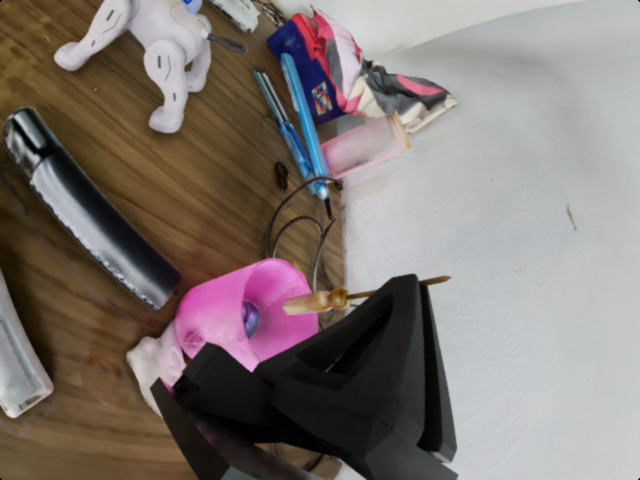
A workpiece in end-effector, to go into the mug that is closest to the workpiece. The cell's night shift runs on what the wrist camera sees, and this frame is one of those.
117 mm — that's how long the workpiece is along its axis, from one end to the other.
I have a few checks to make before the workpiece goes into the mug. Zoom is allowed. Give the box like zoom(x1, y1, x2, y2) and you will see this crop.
zoom(200, 210, 400, 410)
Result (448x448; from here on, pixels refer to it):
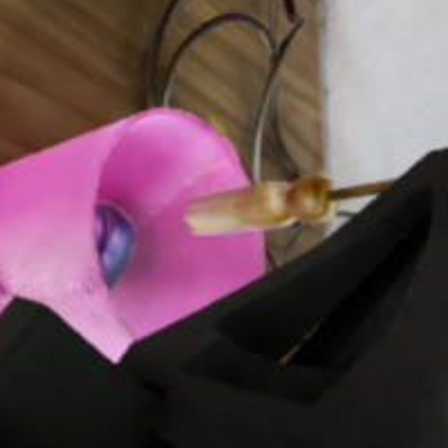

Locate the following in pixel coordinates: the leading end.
(195,216)

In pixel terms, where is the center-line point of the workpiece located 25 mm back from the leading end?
(247,209)

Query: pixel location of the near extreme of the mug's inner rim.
(97,251)

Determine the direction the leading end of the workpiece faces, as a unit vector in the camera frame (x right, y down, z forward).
[-0.67, 0.26, 0.69]

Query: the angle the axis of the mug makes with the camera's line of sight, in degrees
51 degrees

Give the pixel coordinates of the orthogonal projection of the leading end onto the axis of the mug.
(198,234)

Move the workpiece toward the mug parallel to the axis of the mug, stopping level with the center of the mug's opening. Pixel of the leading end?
(188,217)

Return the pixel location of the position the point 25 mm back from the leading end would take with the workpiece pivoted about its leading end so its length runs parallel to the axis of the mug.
(261,203)

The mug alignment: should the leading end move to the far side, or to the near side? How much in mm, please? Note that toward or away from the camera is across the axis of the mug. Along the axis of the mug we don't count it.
near side, 0.3 mm

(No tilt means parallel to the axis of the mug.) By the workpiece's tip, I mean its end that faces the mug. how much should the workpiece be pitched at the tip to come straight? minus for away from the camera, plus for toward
+15°

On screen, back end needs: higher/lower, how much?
Higher, 2°
